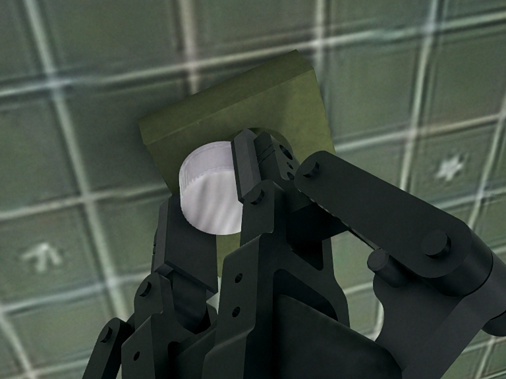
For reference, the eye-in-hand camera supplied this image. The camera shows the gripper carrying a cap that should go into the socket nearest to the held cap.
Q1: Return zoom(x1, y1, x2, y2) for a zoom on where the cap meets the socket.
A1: zoom(70, 0, 360, 290)
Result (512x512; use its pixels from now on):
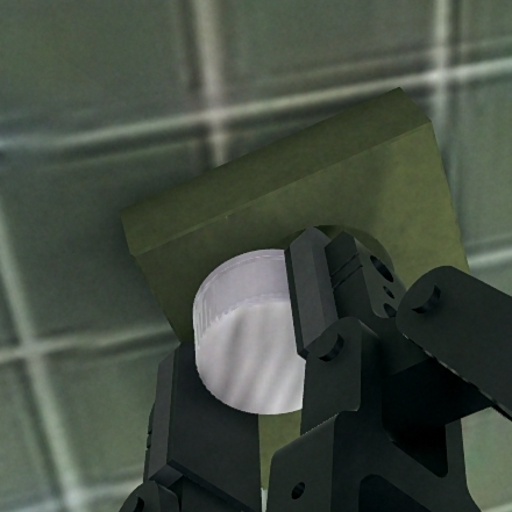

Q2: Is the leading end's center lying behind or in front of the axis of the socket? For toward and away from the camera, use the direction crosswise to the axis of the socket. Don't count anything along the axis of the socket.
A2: In front

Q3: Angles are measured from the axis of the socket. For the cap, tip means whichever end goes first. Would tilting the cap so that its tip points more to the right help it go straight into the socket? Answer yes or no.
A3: no

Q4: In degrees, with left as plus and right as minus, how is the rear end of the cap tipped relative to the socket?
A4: +9°
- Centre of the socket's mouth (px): x=318, y=296
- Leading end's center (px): x=268, y=310
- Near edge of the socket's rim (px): x=290, y=234
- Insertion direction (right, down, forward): [-0.29, -0.58, 0.76]
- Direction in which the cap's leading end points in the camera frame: [-0.14, -0.63, 0.77]
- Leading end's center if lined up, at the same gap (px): x=322, y=303
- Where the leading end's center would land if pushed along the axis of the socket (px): x=264, y=303
